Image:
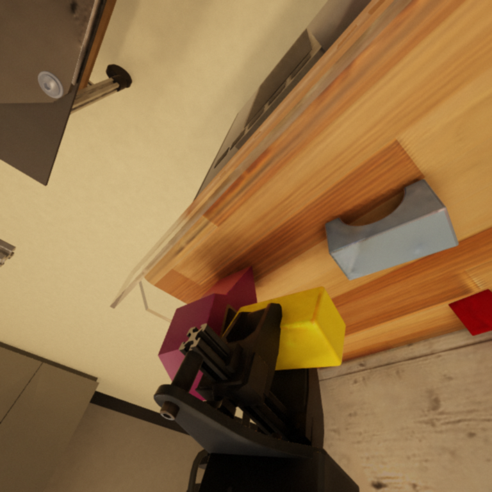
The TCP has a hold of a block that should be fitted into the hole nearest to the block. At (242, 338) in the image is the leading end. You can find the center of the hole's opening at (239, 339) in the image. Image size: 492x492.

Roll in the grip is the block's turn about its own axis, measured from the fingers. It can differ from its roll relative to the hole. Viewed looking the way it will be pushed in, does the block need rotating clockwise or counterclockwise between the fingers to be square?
counterclockwise

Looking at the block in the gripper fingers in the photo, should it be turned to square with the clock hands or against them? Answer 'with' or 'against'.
against

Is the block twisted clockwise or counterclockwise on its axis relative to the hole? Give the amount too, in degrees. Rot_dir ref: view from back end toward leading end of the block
Clockwise, 18°

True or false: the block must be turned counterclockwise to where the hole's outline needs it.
True

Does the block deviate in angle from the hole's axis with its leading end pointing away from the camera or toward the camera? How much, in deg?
Away, 3°

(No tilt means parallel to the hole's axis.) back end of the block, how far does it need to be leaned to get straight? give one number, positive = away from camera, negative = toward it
+3°

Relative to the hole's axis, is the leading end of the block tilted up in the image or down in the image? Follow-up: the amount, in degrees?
Up, 4°

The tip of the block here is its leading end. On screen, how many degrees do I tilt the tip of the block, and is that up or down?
4°, down

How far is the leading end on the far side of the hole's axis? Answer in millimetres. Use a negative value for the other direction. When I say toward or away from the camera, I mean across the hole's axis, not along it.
0

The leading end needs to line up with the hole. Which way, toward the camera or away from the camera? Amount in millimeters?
0 mm
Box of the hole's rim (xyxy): [218, 306, 256, 373]
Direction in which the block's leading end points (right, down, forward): [-0.76, 0.33, 0.56]
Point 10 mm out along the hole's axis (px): (251, 336)
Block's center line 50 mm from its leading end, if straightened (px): (313, 319)
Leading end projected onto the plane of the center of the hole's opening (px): (239, 339)
